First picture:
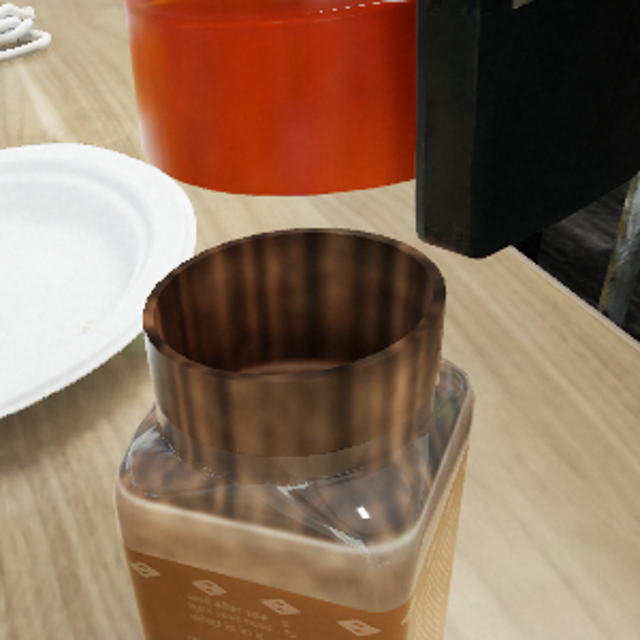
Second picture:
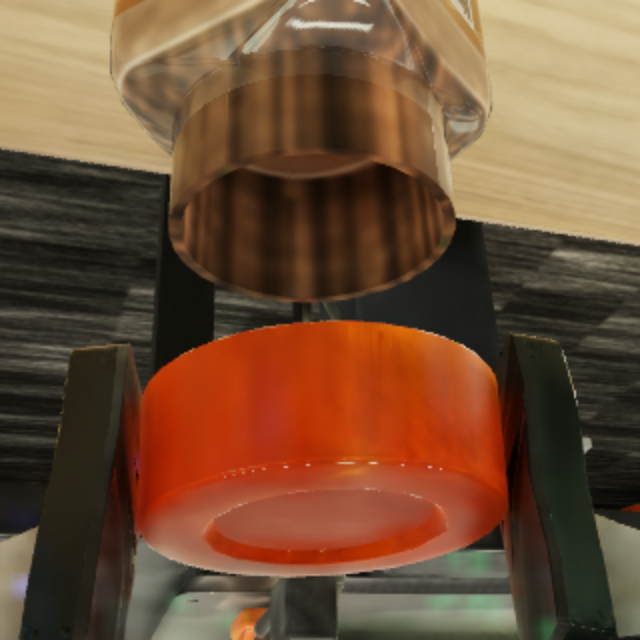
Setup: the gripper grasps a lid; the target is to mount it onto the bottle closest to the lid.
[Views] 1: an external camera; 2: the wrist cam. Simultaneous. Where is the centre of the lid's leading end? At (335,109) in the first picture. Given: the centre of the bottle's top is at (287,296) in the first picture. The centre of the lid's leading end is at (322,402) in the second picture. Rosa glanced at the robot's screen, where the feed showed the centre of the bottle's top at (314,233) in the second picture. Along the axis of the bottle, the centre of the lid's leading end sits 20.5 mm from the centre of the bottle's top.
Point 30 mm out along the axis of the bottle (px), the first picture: (278,40)
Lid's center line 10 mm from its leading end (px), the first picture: (336,12)
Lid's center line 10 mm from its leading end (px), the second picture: (325,479)
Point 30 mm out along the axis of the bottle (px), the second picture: (321,452)
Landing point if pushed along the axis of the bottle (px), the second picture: (317,263)
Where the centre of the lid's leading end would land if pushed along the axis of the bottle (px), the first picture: (334,272)
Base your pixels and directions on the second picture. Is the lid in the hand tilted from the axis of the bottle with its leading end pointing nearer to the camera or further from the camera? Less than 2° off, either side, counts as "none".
none
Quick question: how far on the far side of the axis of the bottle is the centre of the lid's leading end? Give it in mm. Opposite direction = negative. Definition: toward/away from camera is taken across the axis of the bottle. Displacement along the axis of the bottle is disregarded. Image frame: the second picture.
7.8
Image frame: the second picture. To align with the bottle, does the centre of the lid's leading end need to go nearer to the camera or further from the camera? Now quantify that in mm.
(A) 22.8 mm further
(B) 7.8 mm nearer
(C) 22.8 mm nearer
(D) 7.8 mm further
B
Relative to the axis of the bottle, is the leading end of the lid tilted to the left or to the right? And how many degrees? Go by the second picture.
0°
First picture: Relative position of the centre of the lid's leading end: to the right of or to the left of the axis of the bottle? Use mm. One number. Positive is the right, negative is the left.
5.9
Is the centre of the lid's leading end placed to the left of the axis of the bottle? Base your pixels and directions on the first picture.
No
